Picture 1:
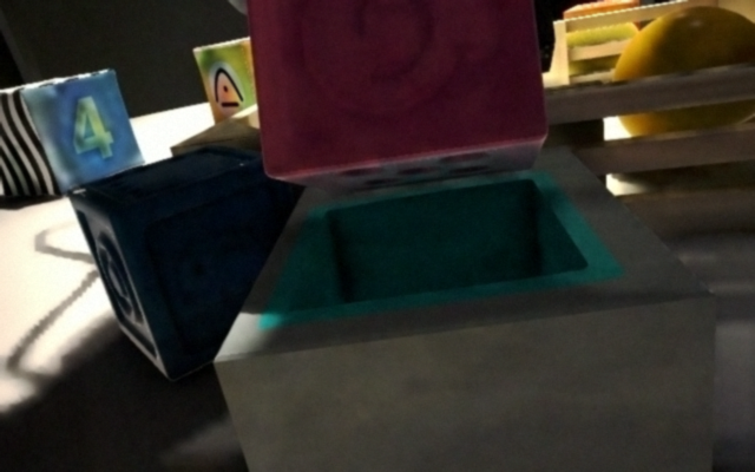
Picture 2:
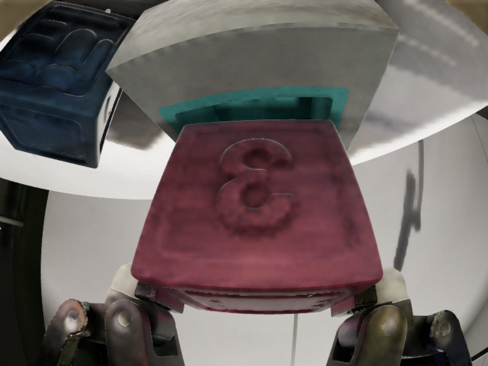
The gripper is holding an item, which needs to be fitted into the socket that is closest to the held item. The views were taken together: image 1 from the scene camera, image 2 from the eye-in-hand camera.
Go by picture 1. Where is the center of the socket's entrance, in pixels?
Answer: (429,232)

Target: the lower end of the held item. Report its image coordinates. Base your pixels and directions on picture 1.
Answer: (419,173)

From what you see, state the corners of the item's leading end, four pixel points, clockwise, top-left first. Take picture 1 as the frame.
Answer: (262,178), (550,137), (534,169), (337,195)

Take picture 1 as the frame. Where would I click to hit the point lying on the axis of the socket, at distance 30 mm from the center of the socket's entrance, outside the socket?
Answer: (408,103)

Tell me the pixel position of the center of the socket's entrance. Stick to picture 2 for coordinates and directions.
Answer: (260,141)

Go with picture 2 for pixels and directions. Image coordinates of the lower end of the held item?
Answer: (260,171)

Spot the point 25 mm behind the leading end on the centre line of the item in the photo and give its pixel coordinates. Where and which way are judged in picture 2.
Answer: (259,224)

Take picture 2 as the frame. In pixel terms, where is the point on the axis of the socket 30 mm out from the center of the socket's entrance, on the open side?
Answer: (260,208)

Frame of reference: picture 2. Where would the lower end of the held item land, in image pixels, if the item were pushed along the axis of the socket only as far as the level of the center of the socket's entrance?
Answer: (259,141)

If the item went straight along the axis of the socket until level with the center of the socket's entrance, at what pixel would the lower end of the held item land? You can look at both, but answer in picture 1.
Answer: (428,232)

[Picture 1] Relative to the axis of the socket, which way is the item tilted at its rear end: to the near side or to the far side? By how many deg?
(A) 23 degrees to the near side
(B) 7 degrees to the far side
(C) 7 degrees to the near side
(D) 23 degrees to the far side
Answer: D

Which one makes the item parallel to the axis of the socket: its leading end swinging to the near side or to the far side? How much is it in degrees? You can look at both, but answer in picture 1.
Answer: far side, 23 degrees

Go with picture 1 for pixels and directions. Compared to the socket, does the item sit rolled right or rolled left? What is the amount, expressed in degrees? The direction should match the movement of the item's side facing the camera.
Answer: left, 6 degrees
